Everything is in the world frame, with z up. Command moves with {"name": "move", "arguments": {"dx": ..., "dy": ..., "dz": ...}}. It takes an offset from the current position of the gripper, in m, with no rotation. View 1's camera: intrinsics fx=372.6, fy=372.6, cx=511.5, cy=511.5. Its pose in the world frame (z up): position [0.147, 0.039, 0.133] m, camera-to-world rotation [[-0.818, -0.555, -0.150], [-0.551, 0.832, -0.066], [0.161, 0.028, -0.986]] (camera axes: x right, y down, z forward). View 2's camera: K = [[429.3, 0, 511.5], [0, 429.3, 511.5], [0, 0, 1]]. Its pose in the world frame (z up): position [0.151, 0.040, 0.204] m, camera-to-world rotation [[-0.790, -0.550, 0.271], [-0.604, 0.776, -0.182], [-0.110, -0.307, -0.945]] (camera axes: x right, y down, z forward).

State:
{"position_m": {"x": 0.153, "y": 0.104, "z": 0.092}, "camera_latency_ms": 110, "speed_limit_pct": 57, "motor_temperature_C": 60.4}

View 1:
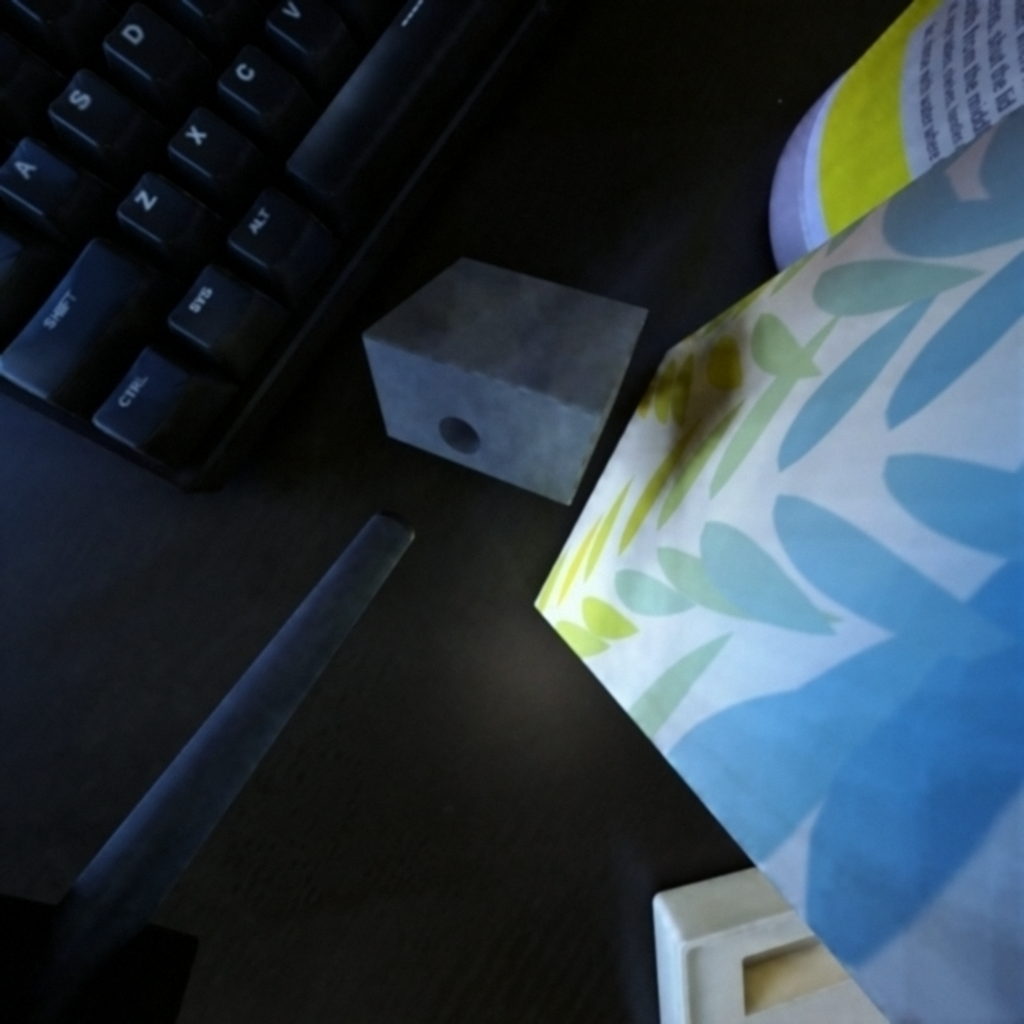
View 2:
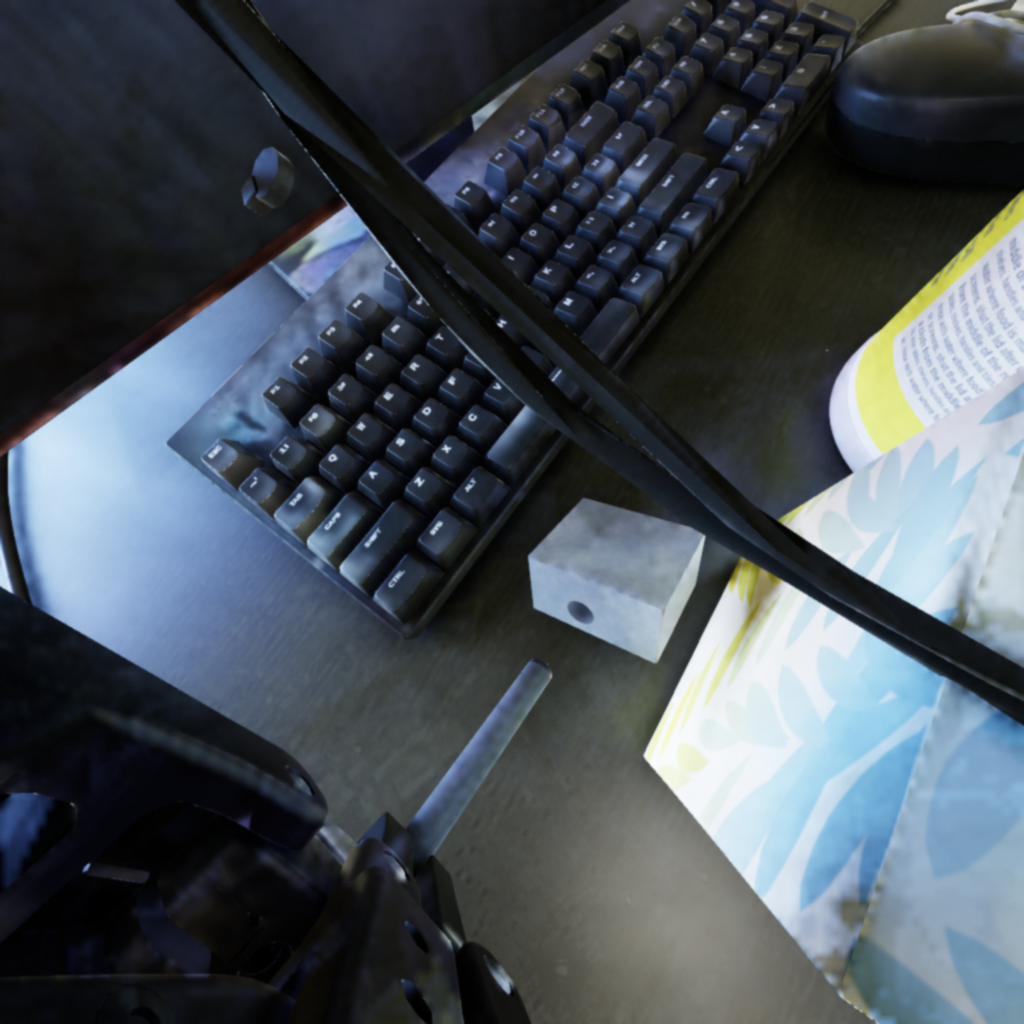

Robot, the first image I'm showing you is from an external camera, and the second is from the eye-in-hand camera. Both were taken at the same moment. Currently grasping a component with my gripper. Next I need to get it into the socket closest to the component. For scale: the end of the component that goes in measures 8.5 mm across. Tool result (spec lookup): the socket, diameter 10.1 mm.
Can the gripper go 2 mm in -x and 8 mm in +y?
{"name": "move", "arguments": {"dx": -0.002, "dy": 0.008, "dz": 0.000}}
